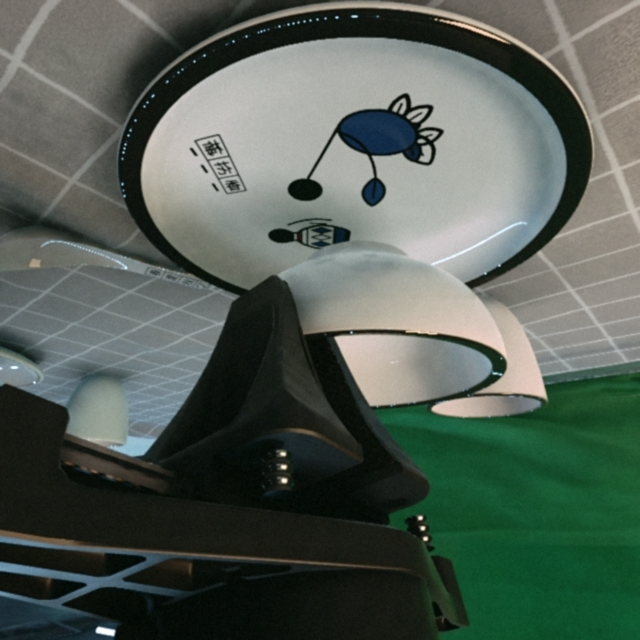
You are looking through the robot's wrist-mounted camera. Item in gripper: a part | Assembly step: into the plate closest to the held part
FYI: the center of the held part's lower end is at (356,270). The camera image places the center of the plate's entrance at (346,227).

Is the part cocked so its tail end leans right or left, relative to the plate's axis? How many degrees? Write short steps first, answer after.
Leading end at (356,270)
50 mm back along its center line: (361,375)
If it were straight, that would be at (358,376)
The difference has a component of 2.8 px right
At about 2.42 px/mm, that's 2.8 / 2.42 = 1.2 mm
Its tail end leans asin(1.2 / 50) = 1° that way, so its leading end points left
So: Right, 1°

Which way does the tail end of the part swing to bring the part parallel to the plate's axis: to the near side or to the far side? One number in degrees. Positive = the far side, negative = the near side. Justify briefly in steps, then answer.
Leading end at (356,270)
50 mm back along its center line: (361,375)
If it were straight, that would be at (358,376)
The difference has a component of 0.4 px to the near side
At about 0.65 px/mm, that's 0.4 / 0.65 = 0.6 mm
Its tail end leans asin(0.6 / 50) = 1° that way, so its leading end points to the far side
So: 1

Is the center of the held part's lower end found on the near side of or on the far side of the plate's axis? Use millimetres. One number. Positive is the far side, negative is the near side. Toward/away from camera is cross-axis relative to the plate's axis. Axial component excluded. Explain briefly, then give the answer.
Leading end at (356,270), plate at (346,227)
Gap along the axis ≈ 14.0 mm
Pushed straight in, it lands at (356,244)
Its miss has a component of 17.0 px to the far side
Scale that way ≈ 1.21 px/mm
Offset = 17.0 / 1.21 = 14.0 mm
So: 14.0

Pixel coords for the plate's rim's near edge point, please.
(339,30)

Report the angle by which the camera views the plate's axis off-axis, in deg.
56°

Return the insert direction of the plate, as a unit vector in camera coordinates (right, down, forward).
[0.01, -0.92, 0.38]

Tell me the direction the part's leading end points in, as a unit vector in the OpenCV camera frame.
[-0.01, -0.92, 0.40]

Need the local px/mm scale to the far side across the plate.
1.3

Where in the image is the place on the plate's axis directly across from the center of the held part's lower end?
(346,254)

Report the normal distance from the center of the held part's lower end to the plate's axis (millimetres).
14.7 mm
